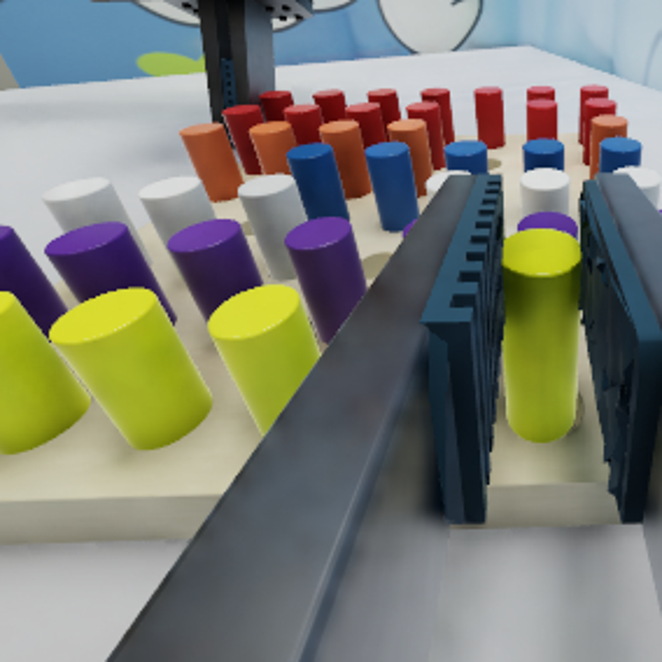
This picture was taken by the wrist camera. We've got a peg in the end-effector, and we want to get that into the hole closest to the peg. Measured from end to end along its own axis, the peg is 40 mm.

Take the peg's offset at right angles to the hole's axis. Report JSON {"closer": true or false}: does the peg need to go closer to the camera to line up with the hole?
{"closer": false}
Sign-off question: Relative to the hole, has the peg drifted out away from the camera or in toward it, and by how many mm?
In toward the camera, 2 mm
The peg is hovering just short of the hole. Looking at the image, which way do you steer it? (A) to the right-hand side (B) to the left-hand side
A
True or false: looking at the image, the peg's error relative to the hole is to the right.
False
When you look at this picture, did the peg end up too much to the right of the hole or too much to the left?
left
